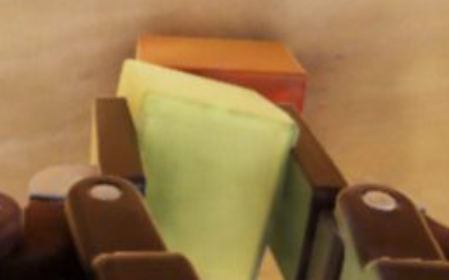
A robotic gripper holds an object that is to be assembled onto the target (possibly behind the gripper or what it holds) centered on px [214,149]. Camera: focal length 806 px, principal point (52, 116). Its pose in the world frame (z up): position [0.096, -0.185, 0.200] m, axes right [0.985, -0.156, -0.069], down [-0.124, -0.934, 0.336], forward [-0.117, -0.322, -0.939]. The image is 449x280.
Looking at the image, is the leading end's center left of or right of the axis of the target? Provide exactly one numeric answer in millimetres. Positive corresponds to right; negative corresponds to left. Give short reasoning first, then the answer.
Leading end at (173, 146), target at (214, 149)
Gap along the axis ≈ 4.9 mm
Pushed straight on, it lands at (172, 137)
Its miss has a component of 37.9 px left
Scale that way ≈ 4.52 px/mm
Offset = 37.9 / 4.52 = 8.4 mm
Answer: -8.4

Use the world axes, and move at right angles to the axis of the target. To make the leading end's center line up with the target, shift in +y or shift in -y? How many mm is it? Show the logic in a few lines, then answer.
Move right ≈ 8.4 mm, along [0.99, 0.13, 0.00]
Move away from the camera ≈ 5.1 mm, along [0.13, -0.99, 0.00]
y: 8.4 × 0.13 + 5.1 × -0.99 = -4.0 mm
Answer: -y, 4.0 mm

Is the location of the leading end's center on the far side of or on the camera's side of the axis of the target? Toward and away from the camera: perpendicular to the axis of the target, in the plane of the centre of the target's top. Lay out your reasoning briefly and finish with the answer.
Leading end at (173, 146), target at (214, 149)
Gap along the axis ≈ 4.9 mm
Pushed straight on, it lands at (172, 137)
Its miss has a component of 20.9 px towards the camera
Scale that way ≈ 4.14 px/mm
Offset = 20.9 / 4.14 = 5.0 mm
Answer: Camera's side

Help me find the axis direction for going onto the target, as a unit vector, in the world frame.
[0.00, 0.00, -1.00]

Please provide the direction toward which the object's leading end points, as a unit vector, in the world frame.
[0.00, -0.09, -1.00]

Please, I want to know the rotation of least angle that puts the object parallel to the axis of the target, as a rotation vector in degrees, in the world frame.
[5, 0, 0]

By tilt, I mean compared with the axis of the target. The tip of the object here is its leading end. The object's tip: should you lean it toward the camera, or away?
toward

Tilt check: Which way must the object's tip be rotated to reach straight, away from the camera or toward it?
The tip must be rotated 5° toward the camera.

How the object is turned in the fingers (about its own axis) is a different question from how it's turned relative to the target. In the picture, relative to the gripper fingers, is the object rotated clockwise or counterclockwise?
It's rotated clockwise.

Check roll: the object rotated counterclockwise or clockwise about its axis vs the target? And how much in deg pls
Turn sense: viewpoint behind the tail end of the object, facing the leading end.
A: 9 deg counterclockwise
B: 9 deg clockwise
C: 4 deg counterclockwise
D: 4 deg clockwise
B

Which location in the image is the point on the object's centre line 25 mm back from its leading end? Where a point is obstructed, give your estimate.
(182, 183)

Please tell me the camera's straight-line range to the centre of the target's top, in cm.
18.5 cm

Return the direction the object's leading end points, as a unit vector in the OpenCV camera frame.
[0.08, -0.25, 0.97]
